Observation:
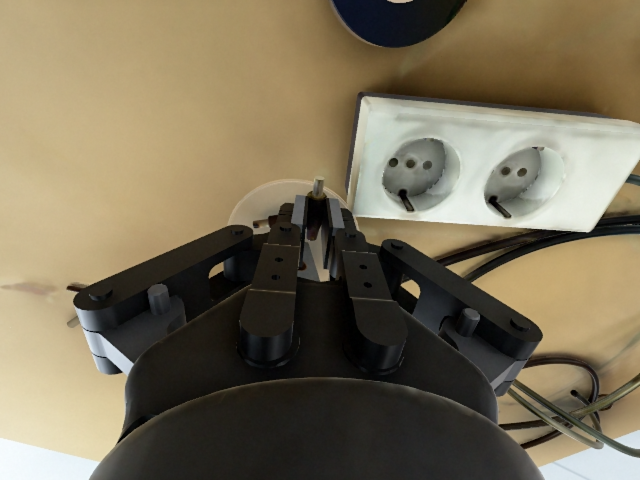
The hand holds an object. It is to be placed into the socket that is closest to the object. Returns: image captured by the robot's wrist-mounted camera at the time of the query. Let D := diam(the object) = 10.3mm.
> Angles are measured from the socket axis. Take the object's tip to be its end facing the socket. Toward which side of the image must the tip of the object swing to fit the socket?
Left

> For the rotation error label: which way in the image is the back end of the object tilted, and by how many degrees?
Left, 14°

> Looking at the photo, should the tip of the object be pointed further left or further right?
It should be pointed further left.

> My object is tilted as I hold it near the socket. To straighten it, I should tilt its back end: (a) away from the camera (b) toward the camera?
a

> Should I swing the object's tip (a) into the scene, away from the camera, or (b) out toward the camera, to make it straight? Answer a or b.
b

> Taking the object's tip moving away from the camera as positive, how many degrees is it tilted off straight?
6°

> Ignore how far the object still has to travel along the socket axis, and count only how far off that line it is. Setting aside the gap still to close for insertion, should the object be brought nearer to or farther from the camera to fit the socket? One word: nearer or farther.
farther
